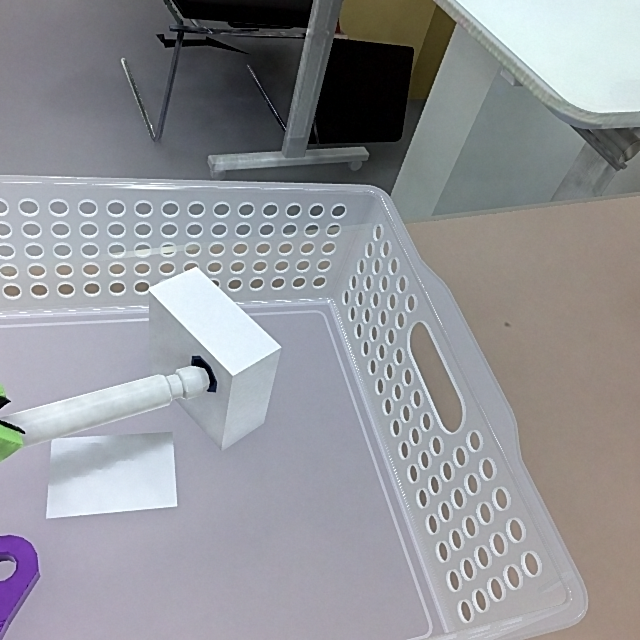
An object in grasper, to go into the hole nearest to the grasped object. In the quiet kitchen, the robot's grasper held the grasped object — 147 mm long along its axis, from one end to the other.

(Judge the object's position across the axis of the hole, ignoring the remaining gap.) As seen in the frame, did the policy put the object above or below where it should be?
Below

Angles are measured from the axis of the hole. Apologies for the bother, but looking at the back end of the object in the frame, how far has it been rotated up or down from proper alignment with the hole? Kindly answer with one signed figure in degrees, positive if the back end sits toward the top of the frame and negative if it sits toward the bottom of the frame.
+14°

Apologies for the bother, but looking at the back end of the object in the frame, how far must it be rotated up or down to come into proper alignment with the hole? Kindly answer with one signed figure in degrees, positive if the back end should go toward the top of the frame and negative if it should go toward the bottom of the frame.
-14°

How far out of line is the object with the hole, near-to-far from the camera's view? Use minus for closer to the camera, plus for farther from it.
-3 mm

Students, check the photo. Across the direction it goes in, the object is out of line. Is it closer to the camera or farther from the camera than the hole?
Closer

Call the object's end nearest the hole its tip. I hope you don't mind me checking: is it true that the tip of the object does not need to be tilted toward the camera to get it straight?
Yes

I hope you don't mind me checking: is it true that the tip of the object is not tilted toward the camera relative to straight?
No
